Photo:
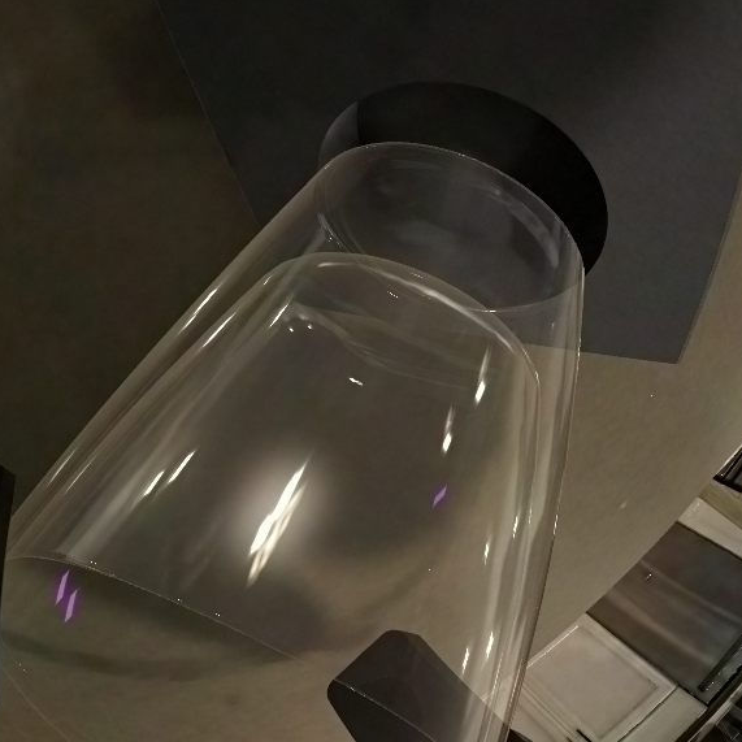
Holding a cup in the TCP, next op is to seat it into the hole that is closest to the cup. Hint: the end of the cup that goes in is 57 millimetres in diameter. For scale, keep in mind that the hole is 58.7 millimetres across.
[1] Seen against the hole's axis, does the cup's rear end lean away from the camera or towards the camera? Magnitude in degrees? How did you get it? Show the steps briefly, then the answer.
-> If it were straight, the cup would be seen about 50° from end-on
It's seen about 58° from end-on
Its rear end leans 58 - 50 = 8° away from the camera, so its leading end points towards the camera
So: Away, 8 degrees
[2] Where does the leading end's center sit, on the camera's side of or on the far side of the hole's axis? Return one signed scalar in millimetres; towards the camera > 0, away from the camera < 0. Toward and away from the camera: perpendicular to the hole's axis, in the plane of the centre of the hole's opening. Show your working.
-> Leading end at (444, 245), hole at (455, 213)
Gap along the axis ≈ 11.2 mm
Pushed straight in, it lands at (460, 203)
Its miss has a component of 11.2 px towards the camera
Scale that way ≈ 3.62 px/mm
Offset = 11.2 / 3.62 = 3.1 mm
So: 3.1
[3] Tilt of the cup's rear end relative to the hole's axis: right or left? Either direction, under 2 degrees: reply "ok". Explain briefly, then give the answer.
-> Leading end at (444, 245)
50 mm back along its center line: (318, 514)
If it were straight, that would be at (335, 517)
The difference has a component of 17.2 px left
At about 7.28 px/mm, that's 17.2 / 7.28 = 2.4 mm
Its rear end leans asin(2.4 / 50) = 3° that way, so its leading end points right
So: Left
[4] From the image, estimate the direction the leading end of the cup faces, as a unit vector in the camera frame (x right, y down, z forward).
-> [0.40, -0.77, 0.50]
